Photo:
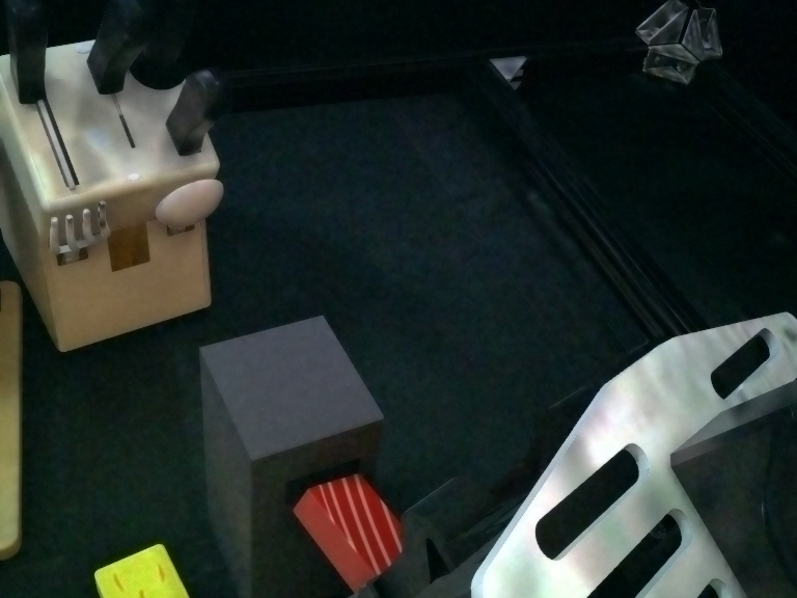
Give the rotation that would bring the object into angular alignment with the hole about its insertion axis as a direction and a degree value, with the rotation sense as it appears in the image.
anticlockwise 27 deg
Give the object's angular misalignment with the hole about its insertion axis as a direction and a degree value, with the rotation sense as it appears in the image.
clockwise 27 deg
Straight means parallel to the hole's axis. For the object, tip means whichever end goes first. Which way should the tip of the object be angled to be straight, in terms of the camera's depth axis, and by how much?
Away from the camera, 10°
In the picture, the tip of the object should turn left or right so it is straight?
right
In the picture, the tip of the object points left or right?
left
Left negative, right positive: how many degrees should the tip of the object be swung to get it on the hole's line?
10°
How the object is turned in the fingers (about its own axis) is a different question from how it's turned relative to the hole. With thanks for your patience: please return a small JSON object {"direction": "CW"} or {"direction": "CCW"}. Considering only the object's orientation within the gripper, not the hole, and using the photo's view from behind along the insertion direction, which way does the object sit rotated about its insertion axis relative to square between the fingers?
{"direction": "CW"}
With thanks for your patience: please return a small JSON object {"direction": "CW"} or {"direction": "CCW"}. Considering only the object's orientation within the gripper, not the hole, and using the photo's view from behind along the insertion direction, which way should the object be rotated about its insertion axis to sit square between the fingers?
{"direction": "CCW"}
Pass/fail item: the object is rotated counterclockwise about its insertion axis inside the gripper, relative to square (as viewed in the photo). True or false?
False
